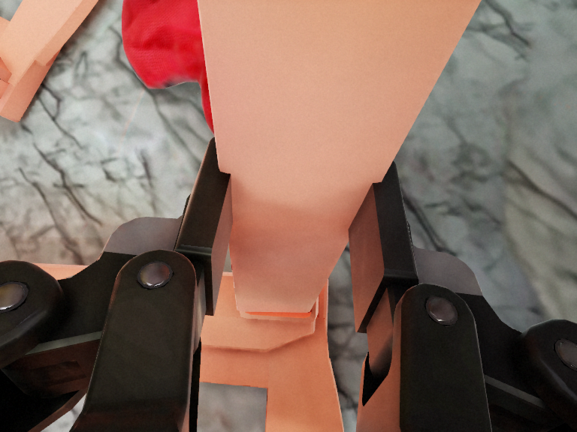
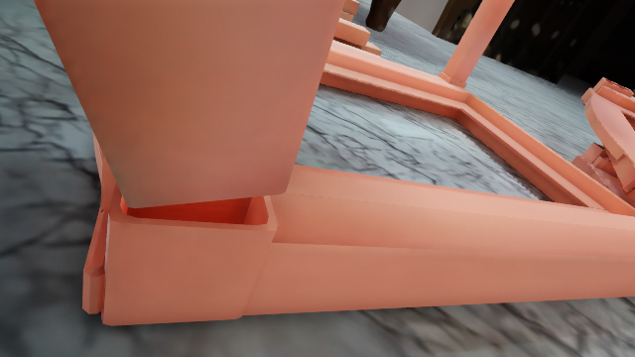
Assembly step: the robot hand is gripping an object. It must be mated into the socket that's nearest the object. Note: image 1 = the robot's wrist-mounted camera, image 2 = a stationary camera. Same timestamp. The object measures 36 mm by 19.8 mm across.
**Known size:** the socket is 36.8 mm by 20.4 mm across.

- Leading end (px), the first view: (274, 292)
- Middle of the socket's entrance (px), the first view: (277, 297)
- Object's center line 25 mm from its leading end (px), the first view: (277, 275)
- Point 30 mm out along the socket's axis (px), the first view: (265, 302)
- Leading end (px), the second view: (208, 165)
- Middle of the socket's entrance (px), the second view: (200, 196)
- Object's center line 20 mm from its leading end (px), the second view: (206, 109)
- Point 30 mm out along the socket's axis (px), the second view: (224, 95)
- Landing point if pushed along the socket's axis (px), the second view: (199, 204)
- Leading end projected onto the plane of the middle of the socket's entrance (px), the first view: (278, 290)
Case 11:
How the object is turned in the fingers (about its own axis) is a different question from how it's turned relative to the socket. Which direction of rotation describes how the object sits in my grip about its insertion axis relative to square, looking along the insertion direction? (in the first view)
Counterclockwise
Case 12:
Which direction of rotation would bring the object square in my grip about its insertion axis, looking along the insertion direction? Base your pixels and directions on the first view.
Clockwise
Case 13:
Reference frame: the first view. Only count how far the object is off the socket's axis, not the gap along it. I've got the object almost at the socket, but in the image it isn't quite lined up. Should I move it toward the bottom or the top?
bottom
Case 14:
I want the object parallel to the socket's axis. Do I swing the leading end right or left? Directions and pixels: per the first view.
Right
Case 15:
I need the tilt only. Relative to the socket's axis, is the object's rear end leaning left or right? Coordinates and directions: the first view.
Right
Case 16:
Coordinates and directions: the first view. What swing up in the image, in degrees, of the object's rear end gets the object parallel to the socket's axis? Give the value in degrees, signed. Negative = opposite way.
-20
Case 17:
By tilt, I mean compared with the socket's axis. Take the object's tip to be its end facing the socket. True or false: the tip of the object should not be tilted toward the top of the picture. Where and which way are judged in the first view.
False
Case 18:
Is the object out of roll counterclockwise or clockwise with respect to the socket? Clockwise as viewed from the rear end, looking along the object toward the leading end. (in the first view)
Counterclockwise
